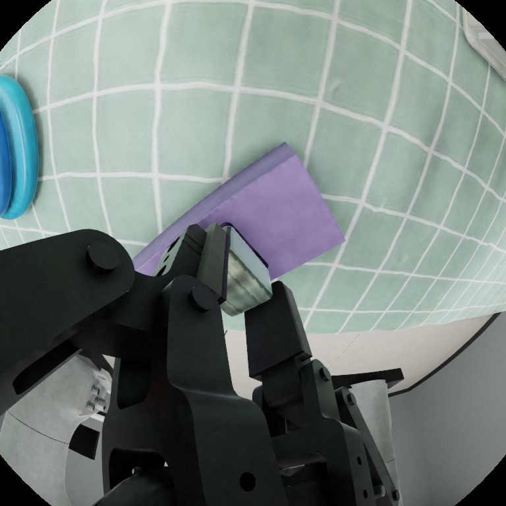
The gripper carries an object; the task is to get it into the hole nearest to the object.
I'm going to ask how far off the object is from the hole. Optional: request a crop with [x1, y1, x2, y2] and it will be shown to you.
[170, 180, 310, 320]
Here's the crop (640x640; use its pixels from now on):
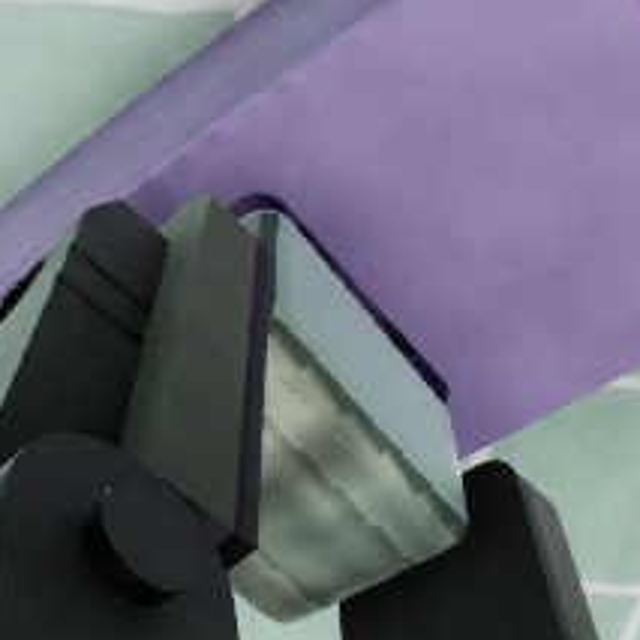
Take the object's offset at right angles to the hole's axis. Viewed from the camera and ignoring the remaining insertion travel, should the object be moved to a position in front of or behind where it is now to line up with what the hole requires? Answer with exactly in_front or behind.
behind
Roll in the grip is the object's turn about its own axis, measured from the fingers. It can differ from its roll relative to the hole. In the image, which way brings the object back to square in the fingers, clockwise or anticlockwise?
anticlockwise
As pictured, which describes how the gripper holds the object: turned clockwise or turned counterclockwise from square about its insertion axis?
It's held turned clockwise from square.
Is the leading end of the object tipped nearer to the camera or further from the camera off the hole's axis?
Further
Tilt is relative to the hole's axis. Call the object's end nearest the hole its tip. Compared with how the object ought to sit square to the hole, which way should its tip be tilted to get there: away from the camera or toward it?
Toward it
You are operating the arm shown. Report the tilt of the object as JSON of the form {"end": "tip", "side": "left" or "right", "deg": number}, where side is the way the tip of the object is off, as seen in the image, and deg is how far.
{"end": "tip", "side": "left", "deg": 3}
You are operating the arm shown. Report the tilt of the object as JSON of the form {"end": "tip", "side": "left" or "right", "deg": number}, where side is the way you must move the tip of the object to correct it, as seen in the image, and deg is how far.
{"end": "tip", "side": "right", "deg": 3}
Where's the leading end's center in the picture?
(276, 364)
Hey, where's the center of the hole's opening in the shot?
(275, 354)
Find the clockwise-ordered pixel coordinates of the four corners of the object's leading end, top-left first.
(89, 315), (272, 191), (453, 409), (281, 503)
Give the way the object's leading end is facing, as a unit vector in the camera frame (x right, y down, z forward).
[-0.06, -0.57, 0.82]
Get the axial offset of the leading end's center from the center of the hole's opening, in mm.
4.0 mm
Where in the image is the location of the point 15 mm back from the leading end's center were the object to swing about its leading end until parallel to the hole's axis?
(264, 473)
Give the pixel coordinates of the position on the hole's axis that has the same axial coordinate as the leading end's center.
(273, 379)
